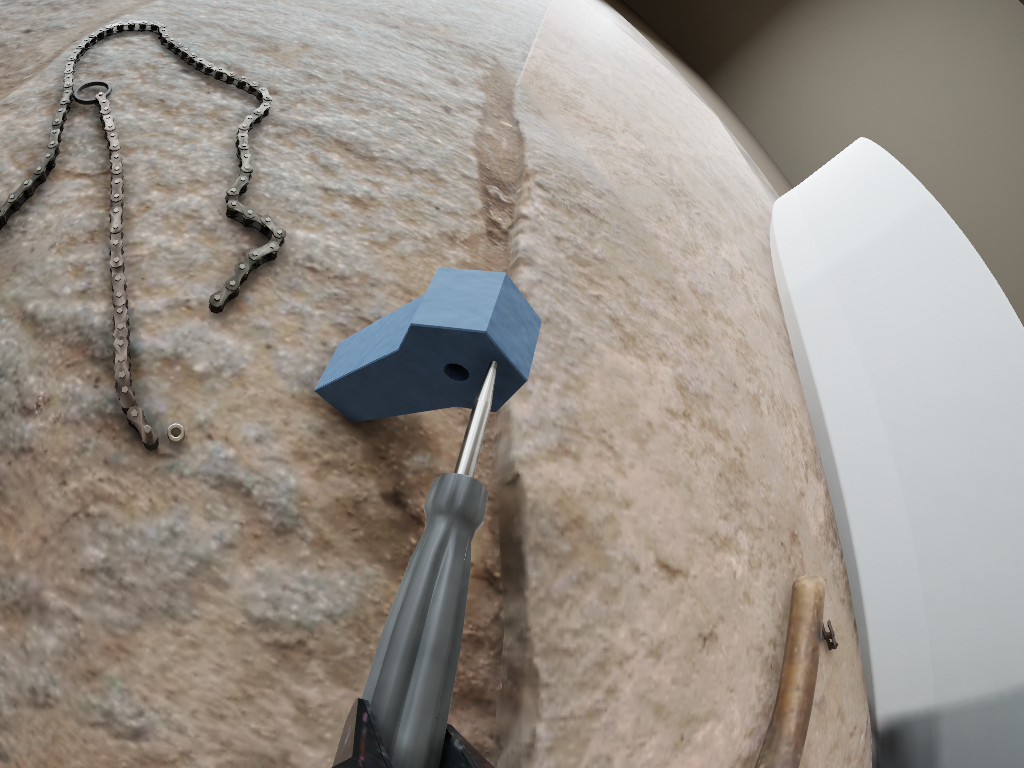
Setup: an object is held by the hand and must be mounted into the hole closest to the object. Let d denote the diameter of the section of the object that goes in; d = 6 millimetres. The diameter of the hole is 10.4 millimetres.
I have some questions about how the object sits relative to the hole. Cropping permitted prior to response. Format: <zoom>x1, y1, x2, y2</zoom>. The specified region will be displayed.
<zoom>430, 260, 620, 450</zoom>
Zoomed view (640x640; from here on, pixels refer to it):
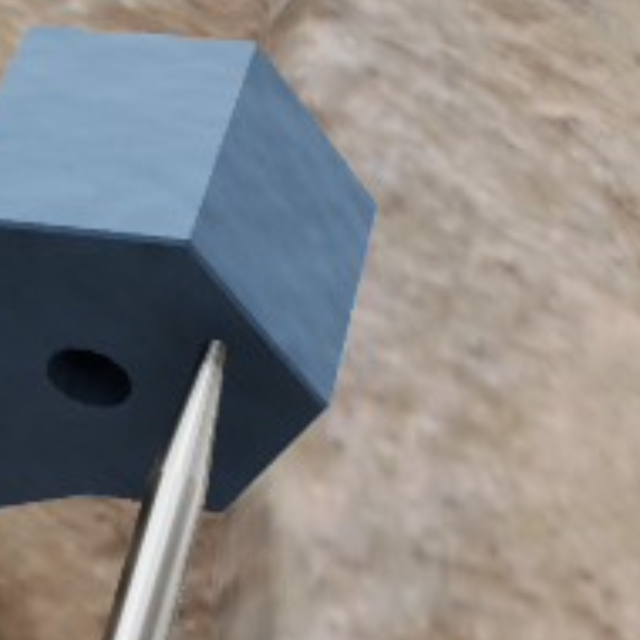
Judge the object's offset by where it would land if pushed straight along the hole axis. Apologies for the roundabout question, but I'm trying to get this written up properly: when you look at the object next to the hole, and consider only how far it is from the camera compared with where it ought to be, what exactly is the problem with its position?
It's too close to the camera
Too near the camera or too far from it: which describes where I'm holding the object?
Too near the camera.
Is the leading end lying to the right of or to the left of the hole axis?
Right
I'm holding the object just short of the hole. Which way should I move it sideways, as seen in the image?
Left.
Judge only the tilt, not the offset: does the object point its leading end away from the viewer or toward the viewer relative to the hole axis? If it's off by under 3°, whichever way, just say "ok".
Away
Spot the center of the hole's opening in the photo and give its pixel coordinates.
[88, 378]
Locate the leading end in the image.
[215, 346]
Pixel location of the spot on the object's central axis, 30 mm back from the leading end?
[157, 564]
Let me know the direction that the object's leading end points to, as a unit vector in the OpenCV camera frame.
[0.16, -0.71, 0.68]
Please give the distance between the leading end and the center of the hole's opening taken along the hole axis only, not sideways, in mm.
1.4 mm
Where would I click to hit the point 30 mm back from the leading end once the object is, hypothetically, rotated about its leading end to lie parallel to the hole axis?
[144, 580]
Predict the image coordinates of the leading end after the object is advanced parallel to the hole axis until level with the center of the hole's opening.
[218, 336]
